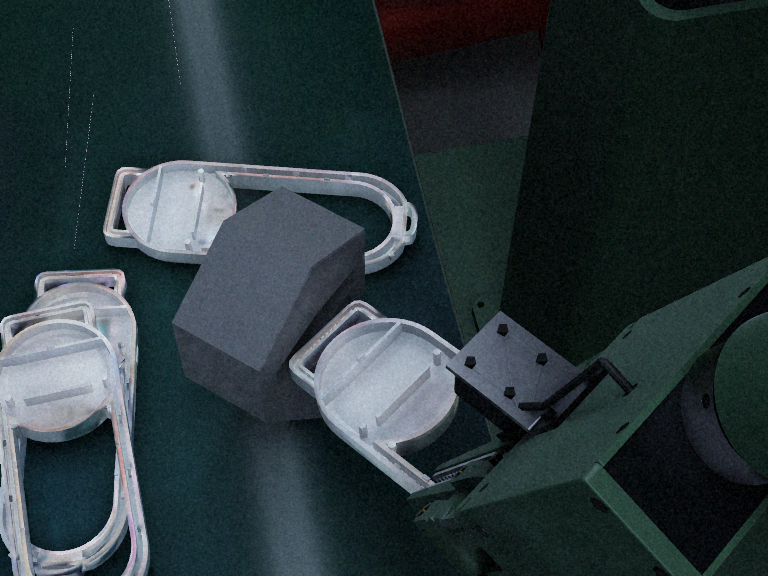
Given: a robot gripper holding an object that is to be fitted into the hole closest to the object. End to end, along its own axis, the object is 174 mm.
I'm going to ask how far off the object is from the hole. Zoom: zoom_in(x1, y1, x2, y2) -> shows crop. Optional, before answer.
zoom_in(230, 180, 610, 560)
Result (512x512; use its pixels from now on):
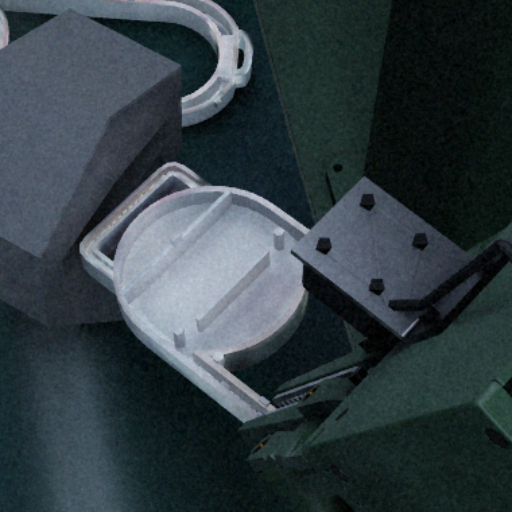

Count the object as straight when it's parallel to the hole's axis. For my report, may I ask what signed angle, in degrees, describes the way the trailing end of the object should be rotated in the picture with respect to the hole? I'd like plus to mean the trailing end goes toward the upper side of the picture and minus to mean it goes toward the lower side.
+7.4°

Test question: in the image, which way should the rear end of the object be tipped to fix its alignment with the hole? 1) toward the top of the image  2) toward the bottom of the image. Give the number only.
1

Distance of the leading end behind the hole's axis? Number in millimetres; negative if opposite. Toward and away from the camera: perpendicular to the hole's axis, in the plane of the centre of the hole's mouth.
-5

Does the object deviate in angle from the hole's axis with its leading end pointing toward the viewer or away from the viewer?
Away

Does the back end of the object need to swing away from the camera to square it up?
Yes
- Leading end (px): [124, 210]
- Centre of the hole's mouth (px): [116, 197]
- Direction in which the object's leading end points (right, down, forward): [-0.74, -0.52, 0.43]
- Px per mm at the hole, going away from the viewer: 0.9
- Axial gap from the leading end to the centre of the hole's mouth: 6 mm
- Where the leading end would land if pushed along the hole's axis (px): [108, 201]
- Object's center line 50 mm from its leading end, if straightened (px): [251, 279]
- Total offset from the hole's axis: 6 mm
